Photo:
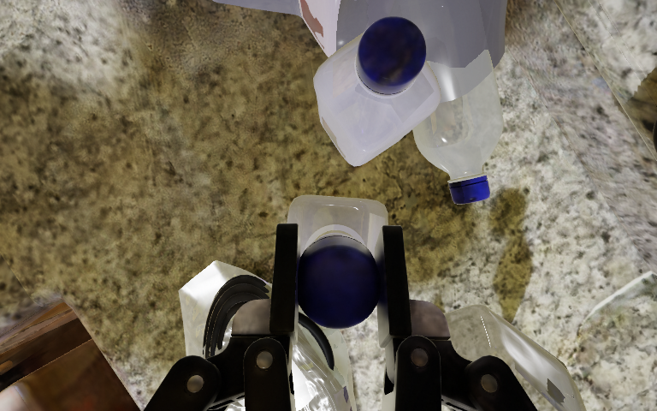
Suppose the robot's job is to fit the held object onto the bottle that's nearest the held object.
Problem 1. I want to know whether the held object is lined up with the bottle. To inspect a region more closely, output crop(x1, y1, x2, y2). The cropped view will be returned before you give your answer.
crop(270, 170, 420, 320)
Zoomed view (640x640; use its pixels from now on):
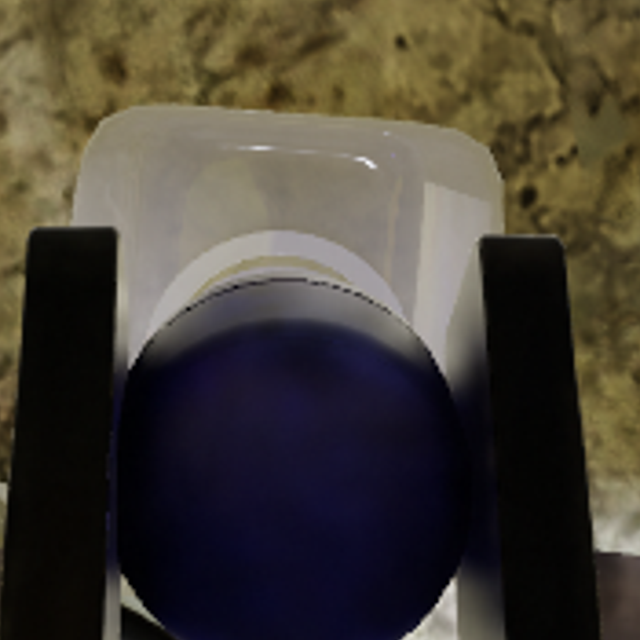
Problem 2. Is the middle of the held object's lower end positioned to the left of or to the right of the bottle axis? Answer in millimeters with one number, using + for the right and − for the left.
0.3
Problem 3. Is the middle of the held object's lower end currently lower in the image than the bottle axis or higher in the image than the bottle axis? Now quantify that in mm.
lower, 0.3 mm
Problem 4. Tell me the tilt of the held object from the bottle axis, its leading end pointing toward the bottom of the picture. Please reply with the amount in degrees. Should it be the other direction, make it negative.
-9
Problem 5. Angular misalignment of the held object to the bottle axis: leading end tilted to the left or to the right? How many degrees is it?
left, 1°
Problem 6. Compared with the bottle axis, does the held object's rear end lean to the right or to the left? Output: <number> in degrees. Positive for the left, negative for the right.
-1
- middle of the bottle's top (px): (278, 391)
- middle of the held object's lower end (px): (284, 434)
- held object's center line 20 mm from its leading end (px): (290, 525)
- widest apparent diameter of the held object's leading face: 337 px
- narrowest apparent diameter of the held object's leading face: 320 px
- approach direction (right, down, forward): [0.01, -0.02, 1.00]
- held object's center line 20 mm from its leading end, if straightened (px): (287, 488)
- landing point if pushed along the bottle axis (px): (281, 394)
